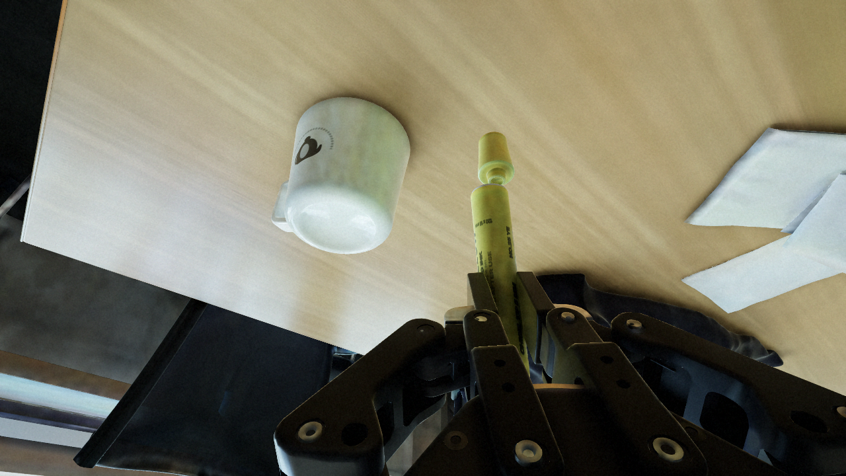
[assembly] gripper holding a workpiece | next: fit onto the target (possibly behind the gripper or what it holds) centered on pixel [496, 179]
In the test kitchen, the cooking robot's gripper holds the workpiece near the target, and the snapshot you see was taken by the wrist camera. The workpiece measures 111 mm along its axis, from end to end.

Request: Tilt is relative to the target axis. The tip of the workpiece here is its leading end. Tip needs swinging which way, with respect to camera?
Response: Away from the camera.
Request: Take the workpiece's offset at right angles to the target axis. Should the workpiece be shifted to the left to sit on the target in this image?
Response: No
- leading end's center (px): x=489, y=192
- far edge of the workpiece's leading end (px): x=490, y=202
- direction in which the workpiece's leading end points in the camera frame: [-0.01, -0.90, 0.44]
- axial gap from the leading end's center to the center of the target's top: 9.1 mm
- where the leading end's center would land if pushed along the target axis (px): x=487, y=179
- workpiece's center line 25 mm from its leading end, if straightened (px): x=493, y=232
